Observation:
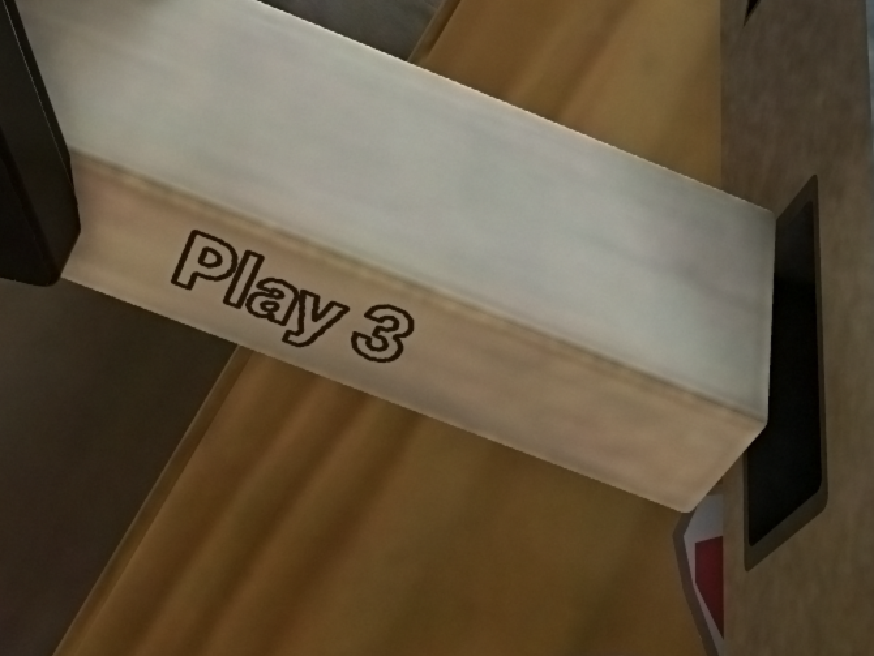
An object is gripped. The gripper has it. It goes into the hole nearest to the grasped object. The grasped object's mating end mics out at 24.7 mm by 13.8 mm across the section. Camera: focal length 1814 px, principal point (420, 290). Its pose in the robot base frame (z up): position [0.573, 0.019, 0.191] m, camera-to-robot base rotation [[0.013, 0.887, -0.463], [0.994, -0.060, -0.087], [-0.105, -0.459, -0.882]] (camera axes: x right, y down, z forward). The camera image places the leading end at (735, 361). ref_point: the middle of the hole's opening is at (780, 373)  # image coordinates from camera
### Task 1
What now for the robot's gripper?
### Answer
Swing the object's back end 12° down in the image, pivoting on its leading end. Turn it 15° clockwise, as seen from its back end. Shift the object 2.7 mm away from the camera. Then guide it straight in.
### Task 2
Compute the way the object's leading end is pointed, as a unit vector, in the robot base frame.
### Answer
[0.26, 0.88, -0.39]
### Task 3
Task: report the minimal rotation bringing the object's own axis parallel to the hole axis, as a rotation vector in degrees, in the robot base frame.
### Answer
[6, 3, 10]
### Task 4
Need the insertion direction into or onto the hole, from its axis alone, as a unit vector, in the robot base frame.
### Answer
[0.08, 0.95, -0.31]
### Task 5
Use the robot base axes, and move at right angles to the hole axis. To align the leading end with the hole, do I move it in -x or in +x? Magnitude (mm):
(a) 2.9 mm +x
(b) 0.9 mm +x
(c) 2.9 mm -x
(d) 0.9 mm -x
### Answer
d
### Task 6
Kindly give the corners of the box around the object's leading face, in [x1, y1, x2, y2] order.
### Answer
[689, 210, 780, 519]
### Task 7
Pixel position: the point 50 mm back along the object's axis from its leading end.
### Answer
(178, 141)
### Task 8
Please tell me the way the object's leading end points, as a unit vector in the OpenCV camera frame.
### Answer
[0.92, 0.36, 0.15]
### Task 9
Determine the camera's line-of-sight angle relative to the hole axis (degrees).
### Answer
70°
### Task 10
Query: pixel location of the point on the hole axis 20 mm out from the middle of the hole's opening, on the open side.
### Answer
(556, 338)
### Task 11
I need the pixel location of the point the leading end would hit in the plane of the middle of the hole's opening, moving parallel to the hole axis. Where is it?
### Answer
(792, 370)
